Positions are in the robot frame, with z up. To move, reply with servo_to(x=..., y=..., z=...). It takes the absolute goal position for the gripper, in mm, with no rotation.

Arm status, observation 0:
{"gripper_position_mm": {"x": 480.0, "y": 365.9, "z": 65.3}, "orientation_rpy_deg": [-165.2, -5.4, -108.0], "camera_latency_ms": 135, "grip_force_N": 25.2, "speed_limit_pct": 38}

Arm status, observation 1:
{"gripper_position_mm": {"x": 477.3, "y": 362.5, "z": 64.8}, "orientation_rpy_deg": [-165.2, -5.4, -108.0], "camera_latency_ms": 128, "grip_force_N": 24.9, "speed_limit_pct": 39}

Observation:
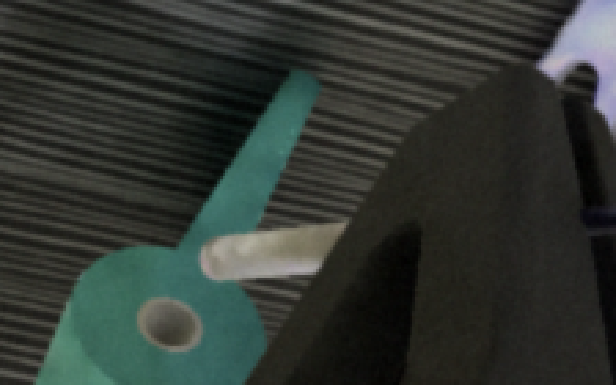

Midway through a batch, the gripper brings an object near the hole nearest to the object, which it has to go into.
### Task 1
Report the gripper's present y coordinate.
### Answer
362.5 mm
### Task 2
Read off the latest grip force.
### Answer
24.9 N
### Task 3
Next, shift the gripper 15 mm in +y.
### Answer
servo_to(x=477.3, y=377.5, z=64.8)
